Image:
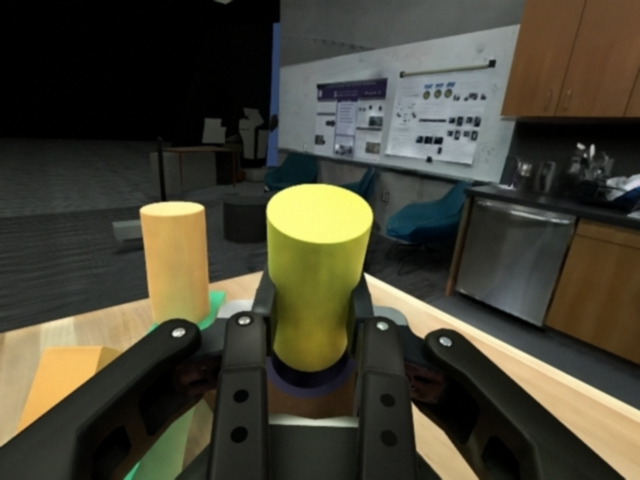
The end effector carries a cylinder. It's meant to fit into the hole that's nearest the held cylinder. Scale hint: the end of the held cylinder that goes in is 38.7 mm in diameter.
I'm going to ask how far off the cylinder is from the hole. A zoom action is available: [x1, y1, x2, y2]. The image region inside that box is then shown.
[170, 190, 440, 460]
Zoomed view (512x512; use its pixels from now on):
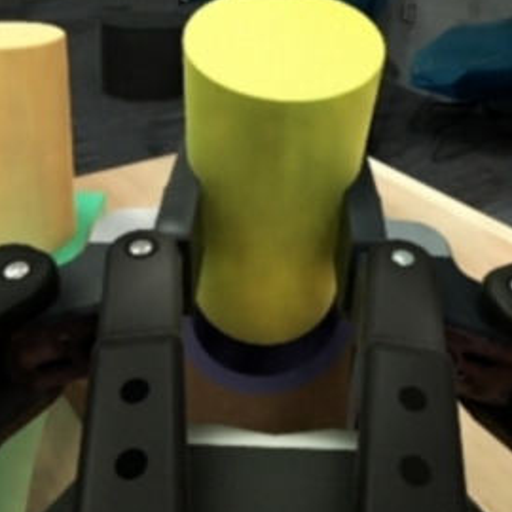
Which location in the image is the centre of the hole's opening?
x=265, y=299
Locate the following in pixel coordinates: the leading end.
x=265, y=276
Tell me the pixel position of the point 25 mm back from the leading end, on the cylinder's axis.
x=271, y=214
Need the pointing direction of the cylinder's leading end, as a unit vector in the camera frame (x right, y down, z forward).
[-0.07, 0.78, 0.62]
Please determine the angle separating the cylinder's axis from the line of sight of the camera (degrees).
35
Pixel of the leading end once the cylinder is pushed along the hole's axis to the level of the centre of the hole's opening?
x=267, y=291
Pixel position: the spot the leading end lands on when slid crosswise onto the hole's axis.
x=263, y=285
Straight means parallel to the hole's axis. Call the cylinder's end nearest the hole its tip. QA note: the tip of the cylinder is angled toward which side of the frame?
Left
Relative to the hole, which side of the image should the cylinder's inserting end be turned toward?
Right
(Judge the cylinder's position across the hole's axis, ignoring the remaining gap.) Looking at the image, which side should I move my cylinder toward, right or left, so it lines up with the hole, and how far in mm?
Left, 0.8 mm
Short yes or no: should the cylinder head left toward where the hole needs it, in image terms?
Yes
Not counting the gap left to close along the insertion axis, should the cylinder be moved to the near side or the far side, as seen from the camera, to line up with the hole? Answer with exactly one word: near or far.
near
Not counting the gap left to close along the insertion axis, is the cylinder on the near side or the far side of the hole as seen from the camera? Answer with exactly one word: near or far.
far
